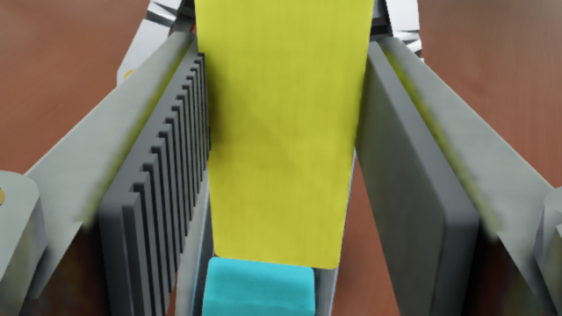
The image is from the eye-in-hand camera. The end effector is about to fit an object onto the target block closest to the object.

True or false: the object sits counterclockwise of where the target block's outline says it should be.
False.
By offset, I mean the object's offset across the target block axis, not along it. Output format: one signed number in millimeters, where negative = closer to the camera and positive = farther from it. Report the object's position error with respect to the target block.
-2.1
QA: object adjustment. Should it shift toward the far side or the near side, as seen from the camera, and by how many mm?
Far side, 2.1 mm
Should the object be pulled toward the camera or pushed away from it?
pushed
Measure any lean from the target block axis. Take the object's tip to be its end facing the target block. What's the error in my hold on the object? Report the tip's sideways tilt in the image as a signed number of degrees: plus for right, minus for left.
7°
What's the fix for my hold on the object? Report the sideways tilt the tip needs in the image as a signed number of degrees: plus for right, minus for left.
-7°
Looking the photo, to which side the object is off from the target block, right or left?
Right
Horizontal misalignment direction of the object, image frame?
right
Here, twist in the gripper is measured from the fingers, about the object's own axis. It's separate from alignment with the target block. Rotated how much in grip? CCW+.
-6°
